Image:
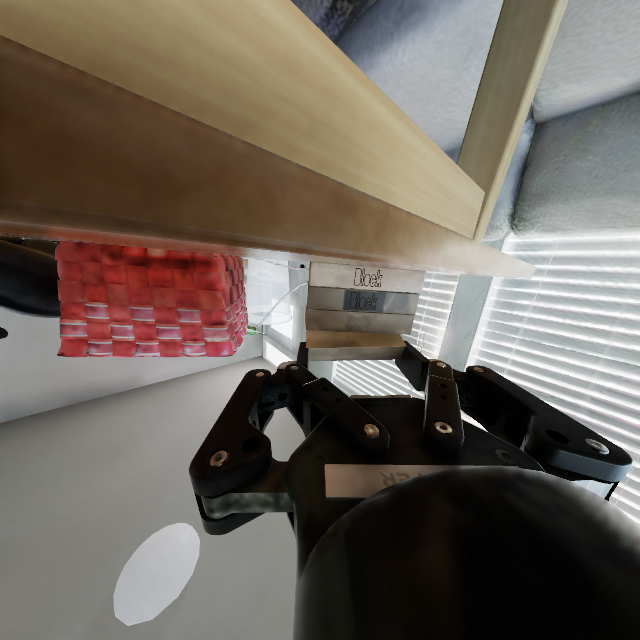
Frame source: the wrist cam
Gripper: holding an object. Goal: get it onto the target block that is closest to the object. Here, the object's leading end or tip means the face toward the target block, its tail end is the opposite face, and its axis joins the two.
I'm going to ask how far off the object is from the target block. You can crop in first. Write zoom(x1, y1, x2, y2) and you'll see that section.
zoom(230, 260, 450, 480)
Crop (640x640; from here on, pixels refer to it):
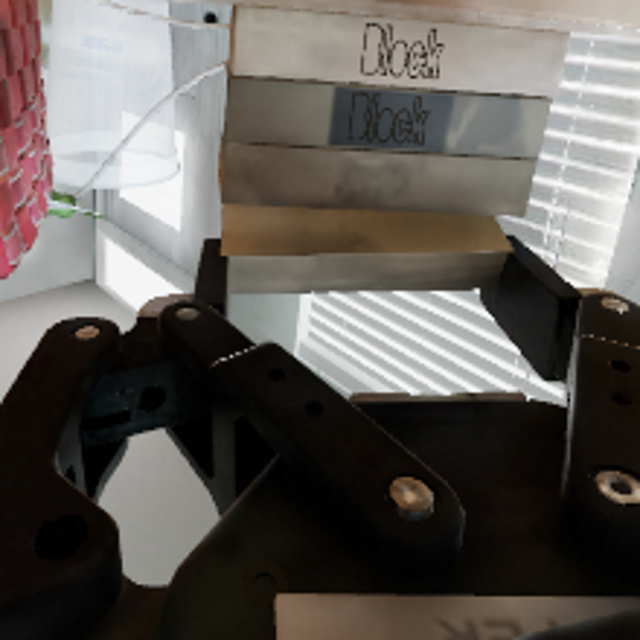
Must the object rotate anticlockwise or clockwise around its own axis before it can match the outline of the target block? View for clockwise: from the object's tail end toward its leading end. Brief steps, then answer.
Across its leading end, its midline runs from (221, 223) to (498, 219)
Matched to the target block, that would run from (221, 228) to (495, 215)
So it's rolled about 3° anticlockwise
Final answer: Clockwise
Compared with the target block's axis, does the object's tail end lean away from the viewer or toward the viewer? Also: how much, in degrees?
21° away
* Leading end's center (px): (360, 221)
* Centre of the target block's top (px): (364, 195)
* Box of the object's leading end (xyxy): [220, 191, 515, 255]
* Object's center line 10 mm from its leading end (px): (356, 248)
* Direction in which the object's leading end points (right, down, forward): [0.01, -0.81, -0.59]
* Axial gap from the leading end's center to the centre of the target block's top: 8.8 mm
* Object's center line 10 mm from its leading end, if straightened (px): (356, 255)
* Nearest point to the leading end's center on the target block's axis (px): (360, 227)
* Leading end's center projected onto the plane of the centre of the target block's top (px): (364, 190)
